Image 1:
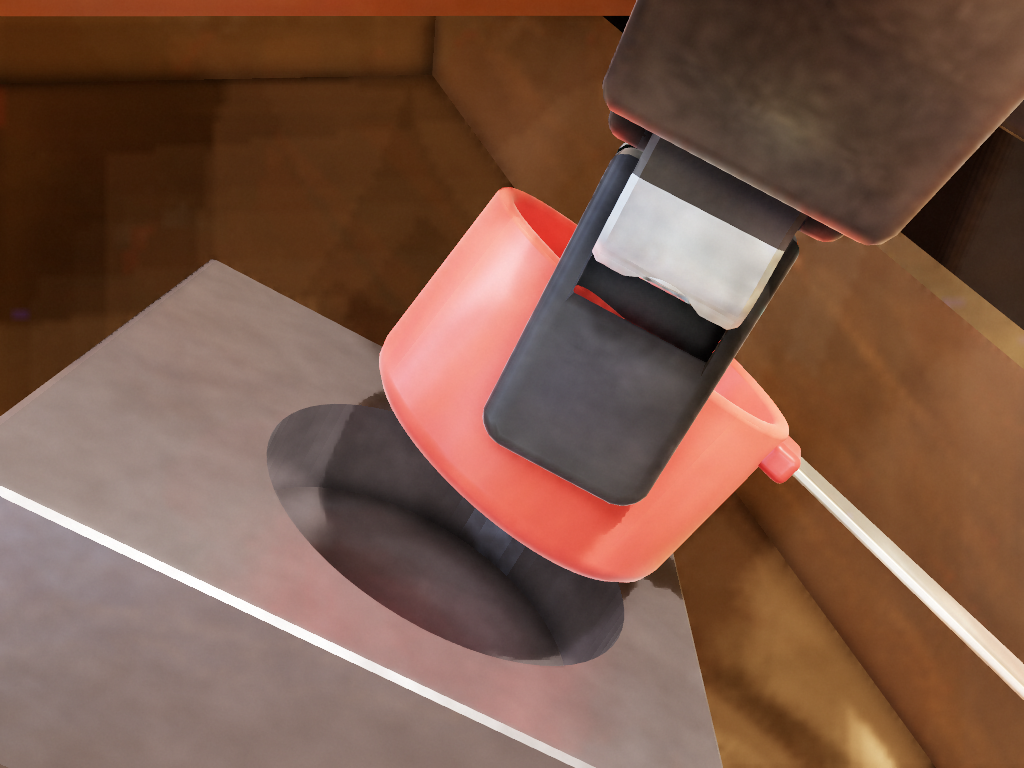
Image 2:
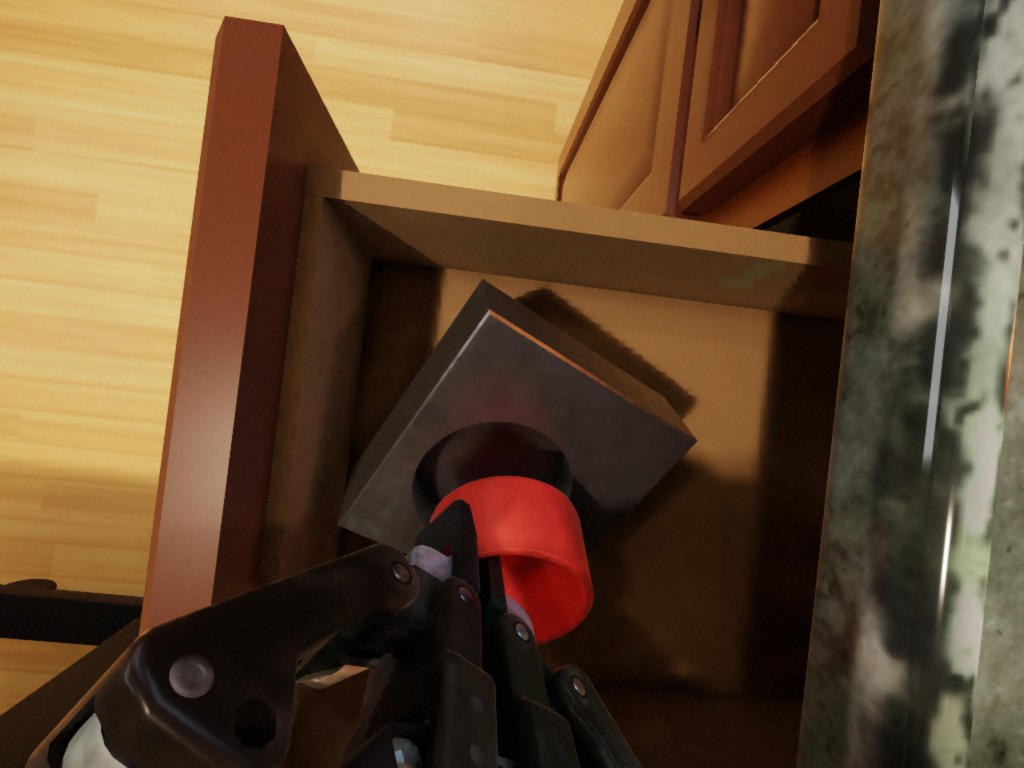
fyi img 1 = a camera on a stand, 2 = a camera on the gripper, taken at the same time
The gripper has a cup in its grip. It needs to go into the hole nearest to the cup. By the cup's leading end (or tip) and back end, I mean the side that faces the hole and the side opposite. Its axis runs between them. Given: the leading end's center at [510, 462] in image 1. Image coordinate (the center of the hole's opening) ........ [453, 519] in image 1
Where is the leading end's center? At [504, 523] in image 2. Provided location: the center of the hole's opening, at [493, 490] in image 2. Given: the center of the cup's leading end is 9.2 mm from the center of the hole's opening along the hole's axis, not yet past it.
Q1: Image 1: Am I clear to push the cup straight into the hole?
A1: Not yet. Tilt the cup's back end 9 degrees left and 3 degrees to the near side, pivoting on its leading end. Move the cup 3 mm left and 7 mm to the near side. Then slide it straight in.
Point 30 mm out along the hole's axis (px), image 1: [556, 348]
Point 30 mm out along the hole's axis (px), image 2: [501, 551]
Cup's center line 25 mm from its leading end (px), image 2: [506, 587]
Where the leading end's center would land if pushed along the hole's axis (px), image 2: [502, 505]
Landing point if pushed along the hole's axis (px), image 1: [481, 510]
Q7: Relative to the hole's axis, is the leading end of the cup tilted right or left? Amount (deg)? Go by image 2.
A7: Right, 5 degrees
